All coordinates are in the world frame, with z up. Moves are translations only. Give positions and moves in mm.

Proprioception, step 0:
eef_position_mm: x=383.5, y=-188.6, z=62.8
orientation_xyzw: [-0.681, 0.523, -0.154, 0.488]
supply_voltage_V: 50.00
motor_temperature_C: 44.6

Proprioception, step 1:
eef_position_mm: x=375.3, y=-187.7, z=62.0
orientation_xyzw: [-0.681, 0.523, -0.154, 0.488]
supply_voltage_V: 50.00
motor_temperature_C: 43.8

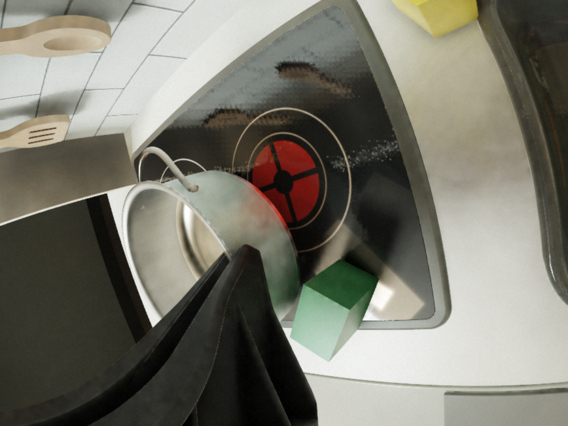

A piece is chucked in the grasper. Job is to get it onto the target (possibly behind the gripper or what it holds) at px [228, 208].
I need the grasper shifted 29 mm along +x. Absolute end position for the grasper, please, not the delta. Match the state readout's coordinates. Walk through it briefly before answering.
Now at x=375.3, y=-187.7, z=62.0
Move by x=29.0, y=0.0, z=0.0
x: 375.3 + 29.0 = 404.3
y: -187.7 + 0.0 = -187.7
z: 62.0 + 0.0 = 62.0
=> x=404.3, y=-187.7, z=62.0
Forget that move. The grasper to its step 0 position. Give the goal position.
x=383.5, y=-188.6, z=62.8
